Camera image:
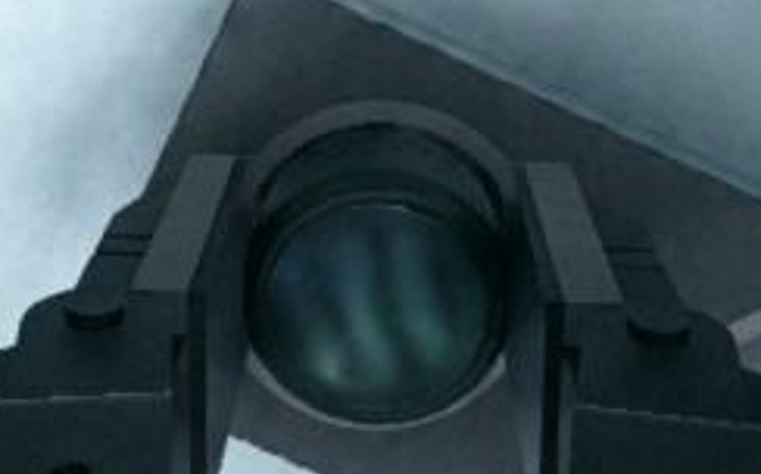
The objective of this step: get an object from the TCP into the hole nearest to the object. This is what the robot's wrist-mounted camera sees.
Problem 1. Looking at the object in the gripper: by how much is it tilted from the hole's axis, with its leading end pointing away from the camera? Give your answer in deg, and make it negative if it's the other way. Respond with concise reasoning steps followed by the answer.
Leading end at [378, 246]
10 mm back along its center line: [376, 284]
If it were straight, that would be at [383, 271]
The difference has a component of 11.6 px further from the camera
At about 9.05 px/mm, that's 11.6 / 9.05 = 1.3 mm
Its tail end leans asin(1.3 / 10) = 7° that way, so its leading end points nearer to the camera
Answer: -7

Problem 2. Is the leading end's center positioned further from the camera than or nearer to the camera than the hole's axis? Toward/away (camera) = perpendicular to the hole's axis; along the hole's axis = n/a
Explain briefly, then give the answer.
Leading end at [378, 246], hole at [379, 265]
Gap along the axis ≈ 3.5 mm
Pushed straight in, it lands at [376, 239]
Its miss has a component of 26.6 px nearer to the camera
Scale that way ≈ 8.32 px/mm
Offset = 26.6 / 8.32 = 3.2 mm
Answer: Nearer

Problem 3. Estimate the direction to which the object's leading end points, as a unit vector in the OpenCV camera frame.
[0.05, -0.17, 0.98]

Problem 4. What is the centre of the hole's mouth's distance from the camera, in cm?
17.1 cm

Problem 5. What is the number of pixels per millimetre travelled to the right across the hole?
8.4
